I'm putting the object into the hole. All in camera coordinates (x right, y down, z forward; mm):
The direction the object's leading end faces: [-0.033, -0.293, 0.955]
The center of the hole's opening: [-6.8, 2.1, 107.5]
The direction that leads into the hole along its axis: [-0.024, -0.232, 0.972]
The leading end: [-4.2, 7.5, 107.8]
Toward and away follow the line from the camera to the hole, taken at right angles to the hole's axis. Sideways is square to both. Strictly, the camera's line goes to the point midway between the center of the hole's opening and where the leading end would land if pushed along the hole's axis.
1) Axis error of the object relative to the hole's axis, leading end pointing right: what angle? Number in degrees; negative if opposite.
-1
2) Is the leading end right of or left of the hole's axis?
right
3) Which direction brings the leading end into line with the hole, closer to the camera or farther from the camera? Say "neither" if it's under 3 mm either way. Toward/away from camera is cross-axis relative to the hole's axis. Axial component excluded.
closer
